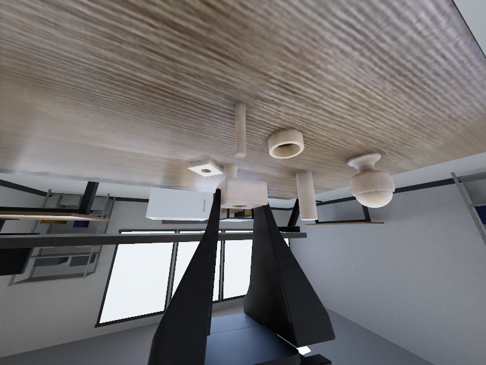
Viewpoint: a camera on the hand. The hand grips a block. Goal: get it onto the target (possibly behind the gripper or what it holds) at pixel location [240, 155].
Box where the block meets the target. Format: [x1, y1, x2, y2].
[190, 140, 290, 240]
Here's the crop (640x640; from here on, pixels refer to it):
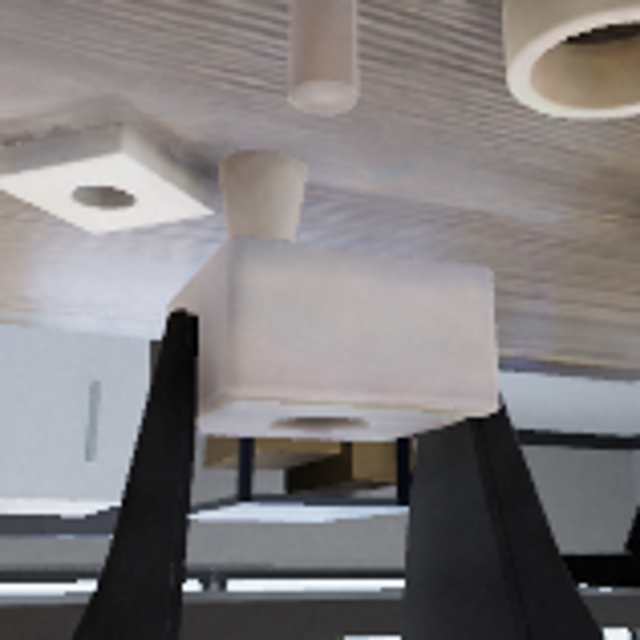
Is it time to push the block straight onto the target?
Yes. It's lined up and straight, so push it straight on.
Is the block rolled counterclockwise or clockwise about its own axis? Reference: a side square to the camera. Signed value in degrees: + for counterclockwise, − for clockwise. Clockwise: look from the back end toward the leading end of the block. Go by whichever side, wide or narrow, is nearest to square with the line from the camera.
-22
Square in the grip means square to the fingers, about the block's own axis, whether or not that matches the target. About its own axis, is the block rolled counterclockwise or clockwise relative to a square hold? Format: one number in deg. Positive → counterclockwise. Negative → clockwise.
-10
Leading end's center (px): (321, 286)
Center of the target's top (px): (323, 100)
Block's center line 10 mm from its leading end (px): (322, 372)
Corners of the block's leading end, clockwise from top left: (232, 232), (500, 266), (384, 325), (164, 304)
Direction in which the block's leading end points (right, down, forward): [-0.01, -0.96, 0.29]
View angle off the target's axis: 62°
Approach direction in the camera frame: [0.00, -0.95, 0.31]
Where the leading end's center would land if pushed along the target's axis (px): (322, 98)
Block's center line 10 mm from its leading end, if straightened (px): (321, 372)
